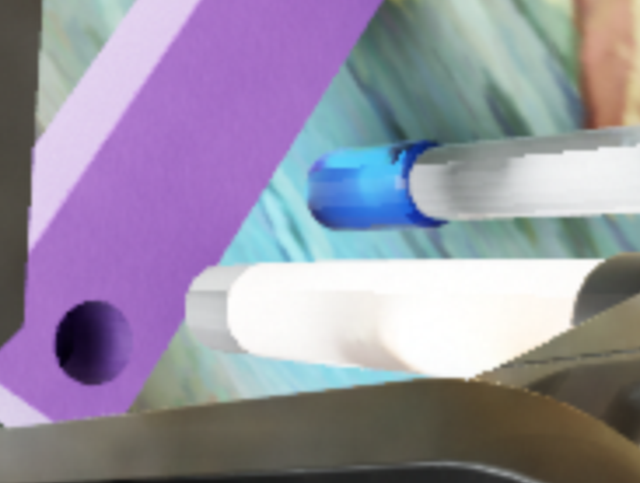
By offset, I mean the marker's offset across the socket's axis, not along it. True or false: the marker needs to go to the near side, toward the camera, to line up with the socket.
True

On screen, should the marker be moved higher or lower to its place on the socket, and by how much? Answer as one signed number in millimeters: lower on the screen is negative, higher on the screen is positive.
-6 mm

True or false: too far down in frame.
False

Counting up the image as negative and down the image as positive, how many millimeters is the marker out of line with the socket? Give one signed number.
-6 mm
